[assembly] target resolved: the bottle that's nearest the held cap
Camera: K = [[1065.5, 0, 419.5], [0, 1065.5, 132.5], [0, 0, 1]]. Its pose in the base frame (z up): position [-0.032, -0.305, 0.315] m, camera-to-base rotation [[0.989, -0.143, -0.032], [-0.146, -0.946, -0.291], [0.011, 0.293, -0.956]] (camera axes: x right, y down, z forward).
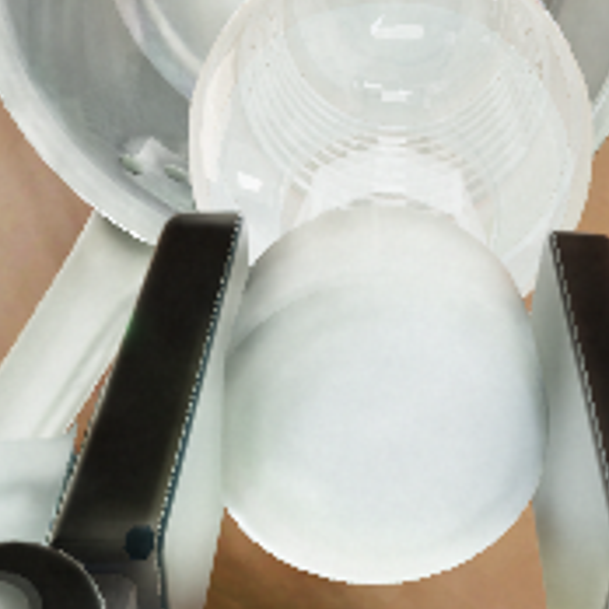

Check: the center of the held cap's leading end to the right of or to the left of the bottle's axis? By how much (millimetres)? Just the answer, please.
0.4 mm left
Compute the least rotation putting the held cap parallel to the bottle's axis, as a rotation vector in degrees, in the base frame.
[1, -1, 0]
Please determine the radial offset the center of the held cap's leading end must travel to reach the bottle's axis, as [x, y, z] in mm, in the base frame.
[0.1, -1.6, 0.0]
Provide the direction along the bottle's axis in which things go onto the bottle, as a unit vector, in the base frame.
[0.00, 0.00, -1.00]
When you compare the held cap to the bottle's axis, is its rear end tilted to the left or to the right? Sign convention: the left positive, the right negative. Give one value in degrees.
-1
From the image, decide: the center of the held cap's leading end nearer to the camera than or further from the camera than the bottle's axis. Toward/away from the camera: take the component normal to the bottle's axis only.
nearer
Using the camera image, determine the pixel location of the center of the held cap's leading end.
x=378, y=347
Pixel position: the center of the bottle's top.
x=385, y=276
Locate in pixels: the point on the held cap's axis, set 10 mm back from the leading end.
x=377, y=400
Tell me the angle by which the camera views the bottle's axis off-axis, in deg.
25
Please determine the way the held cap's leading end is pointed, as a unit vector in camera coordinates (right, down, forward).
[-0.03, -0.27, 0.96]
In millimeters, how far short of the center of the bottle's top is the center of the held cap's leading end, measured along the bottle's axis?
19.9 mm
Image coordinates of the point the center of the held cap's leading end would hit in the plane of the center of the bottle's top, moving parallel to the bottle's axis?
x=382, y=264
